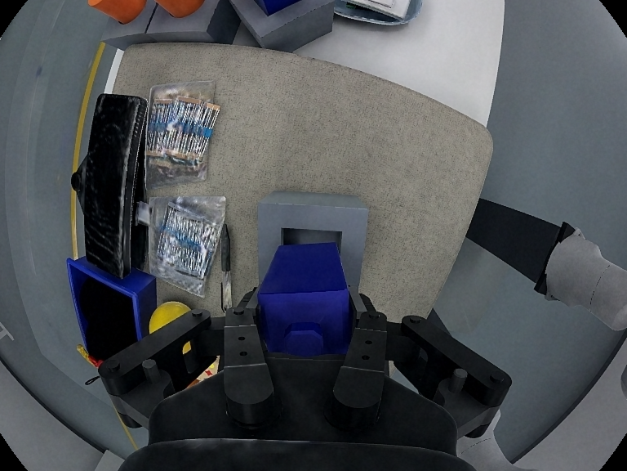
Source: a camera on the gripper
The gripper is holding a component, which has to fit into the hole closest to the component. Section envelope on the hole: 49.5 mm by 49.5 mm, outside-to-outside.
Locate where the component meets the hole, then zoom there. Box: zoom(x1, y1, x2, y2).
zoom(180, 190, 420, 430)
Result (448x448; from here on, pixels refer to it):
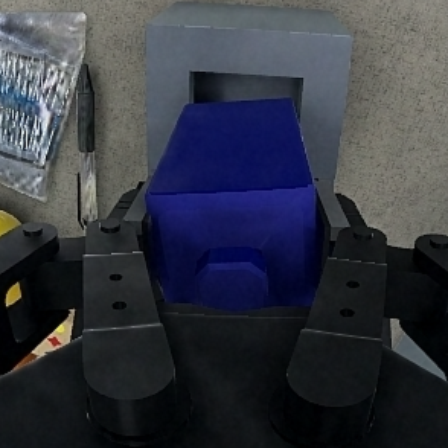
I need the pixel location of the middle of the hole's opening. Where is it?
(243, 127)
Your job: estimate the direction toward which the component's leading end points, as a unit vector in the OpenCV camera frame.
[0.01, -0.26, 0.96]
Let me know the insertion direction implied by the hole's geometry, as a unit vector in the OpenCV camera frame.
[0.02, -0.29, 0.96]
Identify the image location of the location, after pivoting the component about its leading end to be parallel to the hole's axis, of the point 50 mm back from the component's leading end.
(235, 214)
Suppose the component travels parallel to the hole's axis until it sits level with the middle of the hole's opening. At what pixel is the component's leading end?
(243, 137)
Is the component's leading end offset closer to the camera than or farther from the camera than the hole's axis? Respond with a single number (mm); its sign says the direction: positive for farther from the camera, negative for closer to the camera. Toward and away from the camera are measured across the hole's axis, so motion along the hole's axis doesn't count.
4.8
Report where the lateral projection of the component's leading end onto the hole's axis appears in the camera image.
(242, 140)
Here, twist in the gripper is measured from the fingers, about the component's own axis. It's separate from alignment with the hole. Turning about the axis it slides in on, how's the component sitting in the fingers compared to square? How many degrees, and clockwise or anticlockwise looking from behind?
6 degrees anticlockwise
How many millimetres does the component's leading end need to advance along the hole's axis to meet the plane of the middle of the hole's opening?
14.2 mm
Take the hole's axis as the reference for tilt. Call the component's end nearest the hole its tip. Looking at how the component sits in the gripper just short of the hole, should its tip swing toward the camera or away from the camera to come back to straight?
Its tip should swing 2° toward the camera.
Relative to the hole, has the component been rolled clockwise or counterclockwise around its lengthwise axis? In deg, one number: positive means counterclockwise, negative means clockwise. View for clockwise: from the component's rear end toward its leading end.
7
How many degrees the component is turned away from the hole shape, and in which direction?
7° counterclockwise
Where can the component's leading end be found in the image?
(241, 150)
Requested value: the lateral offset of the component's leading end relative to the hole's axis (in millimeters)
4.8 mm
